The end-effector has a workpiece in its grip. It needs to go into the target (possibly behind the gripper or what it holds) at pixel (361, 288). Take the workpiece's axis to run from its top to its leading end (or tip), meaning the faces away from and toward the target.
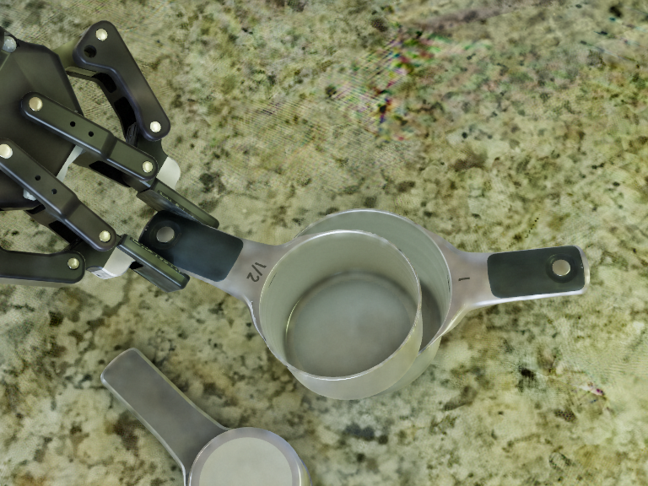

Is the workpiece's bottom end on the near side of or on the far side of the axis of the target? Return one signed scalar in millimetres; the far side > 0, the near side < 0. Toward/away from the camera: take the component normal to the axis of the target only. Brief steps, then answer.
Leading end at [352, 334], target at [361, 288]
Gap along the axis ≈ 6.4 mm
Pushed straight in, it lands at [352, 339]
Its miss has a component of 49.7 px to the near side
Scale that way ≈ 1.95 px/mm
Offset = 49.7 / 1.95 = 25.5 mm
Answer: -25.5
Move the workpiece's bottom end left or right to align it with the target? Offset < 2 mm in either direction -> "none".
Right
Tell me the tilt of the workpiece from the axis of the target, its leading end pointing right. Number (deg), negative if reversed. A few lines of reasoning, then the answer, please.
Leading end at [352, 334]
30 mm back along its center line: [340, 306]
If it were straight, that would be at [348, 307]
The difference has a component of 8.0 px left
At about 2.28 px/mm, that's 8.0 / 2.28 = 3.5 mm
Its top leans asin(3.5 / 30) = 7° that way, so its leading end points right
Answer: +7
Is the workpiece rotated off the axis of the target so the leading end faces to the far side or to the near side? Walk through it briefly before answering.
Leading end at [352, 334]
30 mm back along its center line: [340, 306]
If it were straight, that would be at [348, 307]
The difference has a component of 2.2 px to the far side
At about 2.08 px/mm, that's 2.2 / 2.08 = 1.1 mm
Its top leans asin(1.1 / 30) = 2° that way, so its leading end points to the near side
Answer: Near side
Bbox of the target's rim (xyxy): [274, 210, 450, 371]
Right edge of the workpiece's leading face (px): [422, 322]
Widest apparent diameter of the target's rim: 176 px
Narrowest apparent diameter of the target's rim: 159 px
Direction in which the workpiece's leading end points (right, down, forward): [0.19, 0.47, 0.86]
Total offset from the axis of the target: 26.4 mm
